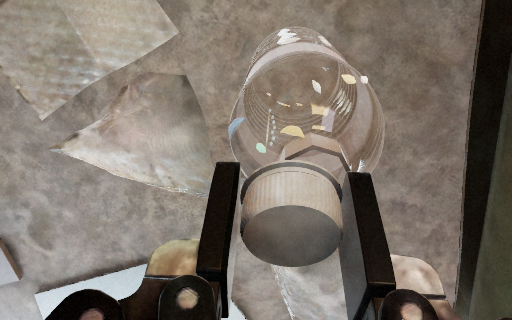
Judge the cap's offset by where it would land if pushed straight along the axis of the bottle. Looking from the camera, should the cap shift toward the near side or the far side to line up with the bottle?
Near side

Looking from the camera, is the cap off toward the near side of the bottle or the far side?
Far side

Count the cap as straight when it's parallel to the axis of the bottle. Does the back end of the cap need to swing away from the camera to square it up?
No

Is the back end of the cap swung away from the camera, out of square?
Yes

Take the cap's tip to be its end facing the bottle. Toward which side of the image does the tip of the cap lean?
Right

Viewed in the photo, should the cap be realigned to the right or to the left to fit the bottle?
Right
